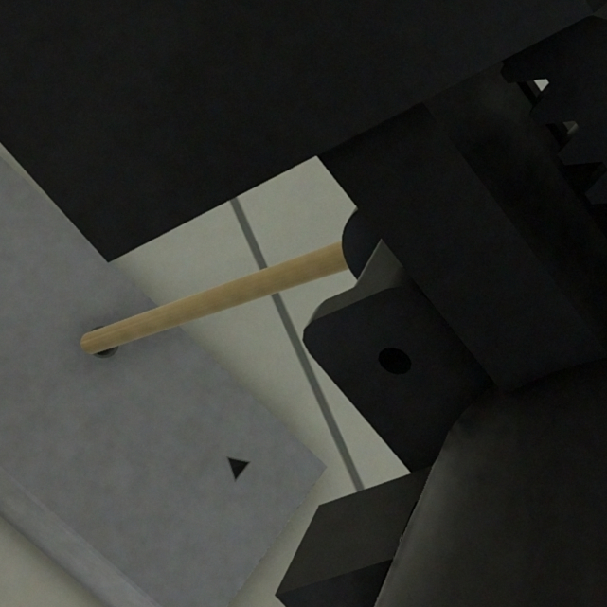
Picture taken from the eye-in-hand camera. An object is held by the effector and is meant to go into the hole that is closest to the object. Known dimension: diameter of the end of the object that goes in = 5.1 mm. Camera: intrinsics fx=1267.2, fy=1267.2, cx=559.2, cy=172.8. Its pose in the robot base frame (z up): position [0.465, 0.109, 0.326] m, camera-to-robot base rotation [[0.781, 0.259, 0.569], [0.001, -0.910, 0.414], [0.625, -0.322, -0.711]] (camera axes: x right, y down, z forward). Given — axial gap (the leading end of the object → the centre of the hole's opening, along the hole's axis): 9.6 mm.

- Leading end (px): [88, 343]
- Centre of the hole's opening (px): [102, 342]
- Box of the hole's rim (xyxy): [89, 328, 116, 355]
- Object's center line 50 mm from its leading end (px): [220, 298]
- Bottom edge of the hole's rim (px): [100, 355]
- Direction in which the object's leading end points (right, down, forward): [-0.77, 0.27, 0.58]
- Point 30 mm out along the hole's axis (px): [151, 311]
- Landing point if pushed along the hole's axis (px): [74, 353]
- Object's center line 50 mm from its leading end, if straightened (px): [177, 288]

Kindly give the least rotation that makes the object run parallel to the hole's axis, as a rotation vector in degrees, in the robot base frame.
[0, -11, 0]

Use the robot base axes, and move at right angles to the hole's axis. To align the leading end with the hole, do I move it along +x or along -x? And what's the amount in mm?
+x, 6 mm

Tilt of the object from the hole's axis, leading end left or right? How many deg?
Left, 11.4°

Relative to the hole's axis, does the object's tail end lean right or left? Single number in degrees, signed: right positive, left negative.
11.4

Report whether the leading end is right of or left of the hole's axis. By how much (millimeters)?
Left, 6 mm

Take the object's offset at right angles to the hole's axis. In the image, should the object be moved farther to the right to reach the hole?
Yes

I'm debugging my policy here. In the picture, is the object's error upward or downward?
Downward

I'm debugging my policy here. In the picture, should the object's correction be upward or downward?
Upward

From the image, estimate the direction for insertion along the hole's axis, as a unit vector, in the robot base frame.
[0.00, 0.00, -1.00]
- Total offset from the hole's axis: 7 mm
